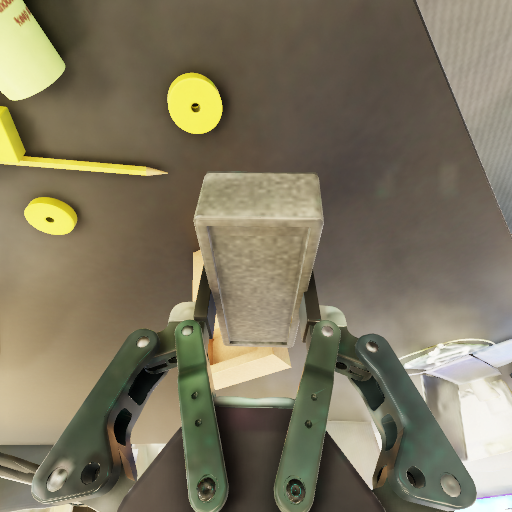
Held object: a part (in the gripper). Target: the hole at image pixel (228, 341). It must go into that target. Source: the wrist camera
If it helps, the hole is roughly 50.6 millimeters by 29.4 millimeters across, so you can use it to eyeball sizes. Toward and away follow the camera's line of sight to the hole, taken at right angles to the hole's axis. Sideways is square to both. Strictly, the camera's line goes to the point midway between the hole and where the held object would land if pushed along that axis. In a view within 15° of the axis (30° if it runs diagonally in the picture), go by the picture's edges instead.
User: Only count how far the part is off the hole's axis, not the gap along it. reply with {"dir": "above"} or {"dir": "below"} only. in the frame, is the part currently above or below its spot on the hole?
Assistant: {"dir": "above"}
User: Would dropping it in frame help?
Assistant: Yes
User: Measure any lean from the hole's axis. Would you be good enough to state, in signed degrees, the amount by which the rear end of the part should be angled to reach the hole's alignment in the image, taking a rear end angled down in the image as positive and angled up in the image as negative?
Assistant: +16°
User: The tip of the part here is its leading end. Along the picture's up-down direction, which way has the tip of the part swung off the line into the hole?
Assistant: Downward
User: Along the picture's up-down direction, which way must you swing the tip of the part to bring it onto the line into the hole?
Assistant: Upward
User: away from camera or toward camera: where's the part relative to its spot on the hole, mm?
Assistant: toward camera, 26.3 mm
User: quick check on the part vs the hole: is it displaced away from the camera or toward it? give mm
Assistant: toward the camera, 26.3 mm
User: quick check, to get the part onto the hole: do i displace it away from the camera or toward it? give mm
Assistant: away from the camera, 26.3 mm
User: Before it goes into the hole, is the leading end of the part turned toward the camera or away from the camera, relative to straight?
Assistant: away
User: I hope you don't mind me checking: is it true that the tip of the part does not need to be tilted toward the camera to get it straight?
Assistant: No
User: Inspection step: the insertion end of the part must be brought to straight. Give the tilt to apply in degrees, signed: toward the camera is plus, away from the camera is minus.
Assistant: 20°
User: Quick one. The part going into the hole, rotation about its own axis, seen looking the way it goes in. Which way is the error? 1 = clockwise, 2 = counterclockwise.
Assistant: 1
